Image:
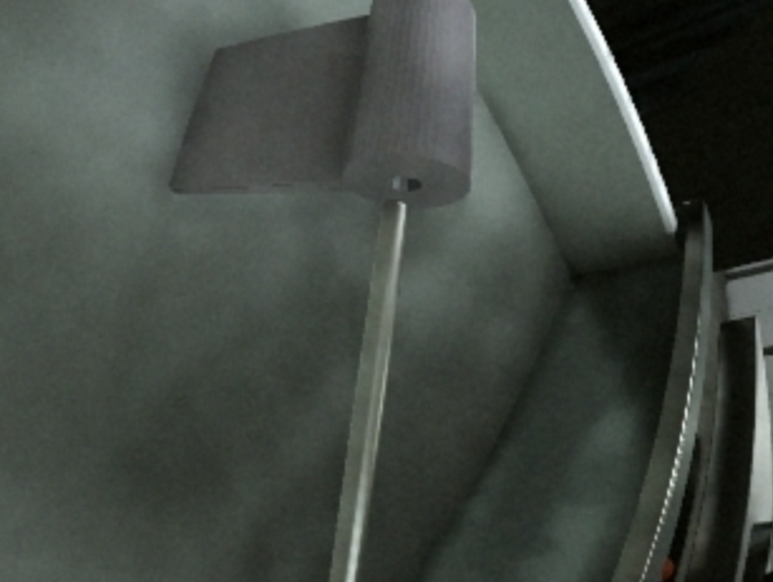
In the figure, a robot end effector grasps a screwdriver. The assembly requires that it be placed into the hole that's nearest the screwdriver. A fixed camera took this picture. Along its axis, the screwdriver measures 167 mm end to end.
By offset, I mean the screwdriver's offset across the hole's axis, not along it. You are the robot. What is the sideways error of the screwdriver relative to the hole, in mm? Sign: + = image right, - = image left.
-1.3 mm

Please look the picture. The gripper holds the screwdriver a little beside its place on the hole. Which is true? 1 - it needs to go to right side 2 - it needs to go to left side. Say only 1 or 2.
1

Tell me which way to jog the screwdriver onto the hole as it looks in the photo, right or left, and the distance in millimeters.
Right, 1.3 millimeters
